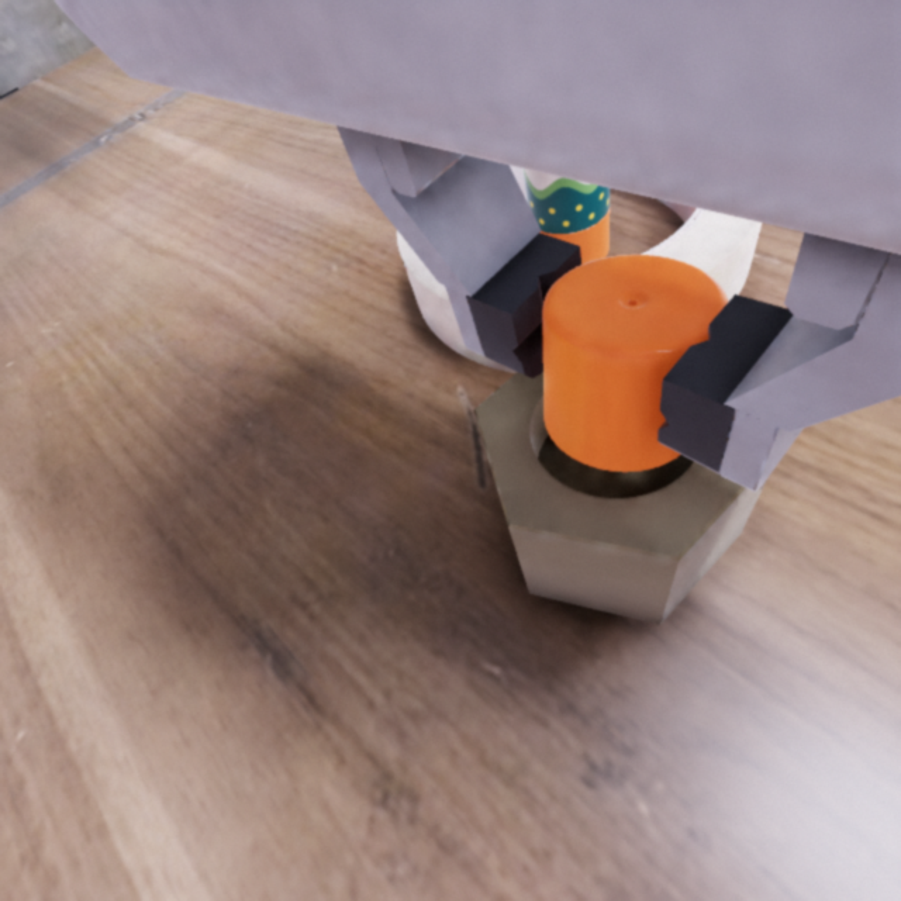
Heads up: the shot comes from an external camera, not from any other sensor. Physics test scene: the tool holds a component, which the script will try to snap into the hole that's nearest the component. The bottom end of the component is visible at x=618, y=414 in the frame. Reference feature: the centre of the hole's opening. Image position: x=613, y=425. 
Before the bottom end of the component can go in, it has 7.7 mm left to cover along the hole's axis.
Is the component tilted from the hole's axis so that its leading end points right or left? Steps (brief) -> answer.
Leading end at x=618, y=414
20 mm back along its center line: x=630, y=322
If it were straight, that would be at x=621, y=335
The difference has a component of 8.0 px right
At about 6.91 px/mm, that's 8.0 / 6.91 = 1.2 mm
Its rear end leans asin(1.2 / 20) = 3° that way, so its leading end points left
Answer: Left
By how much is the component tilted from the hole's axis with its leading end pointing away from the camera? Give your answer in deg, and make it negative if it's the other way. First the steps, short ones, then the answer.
Leading end at x=618, y=414
20 mm back along its center line: x=630, y=322
If it were straight, that would be at x=621, y=335
The difference has a component of 13.2 px farther from the camera
At about 4.73 px/mm, that's 13.2 / 4.73 = 2.8 mm
Its rear end leans asin(2.8 / 20) = 8° that way, so its leading end points closer to the camera
Answer: -8
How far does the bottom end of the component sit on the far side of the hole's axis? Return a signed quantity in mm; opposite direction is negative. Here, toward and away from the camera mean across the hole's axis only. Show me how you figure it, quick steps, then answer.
Leading end at x=618, y=414, hole at x=613, y=425
Gap along the axis ≈ 7.7 mm
Pushed straight in, it lands at x=617, y=439
Its miss has a component of 13.6 px closer to the camera
Scale that way ≈ 4.22 px/mm
Offset = 13.6 / 4.22 = 3.2 mm
Answer: -3.2
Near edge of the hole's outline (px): x=610, y=498
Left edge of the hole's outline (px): x=530, y=423
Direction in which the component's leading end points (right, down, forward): [0.14, 0.66, 0.74]
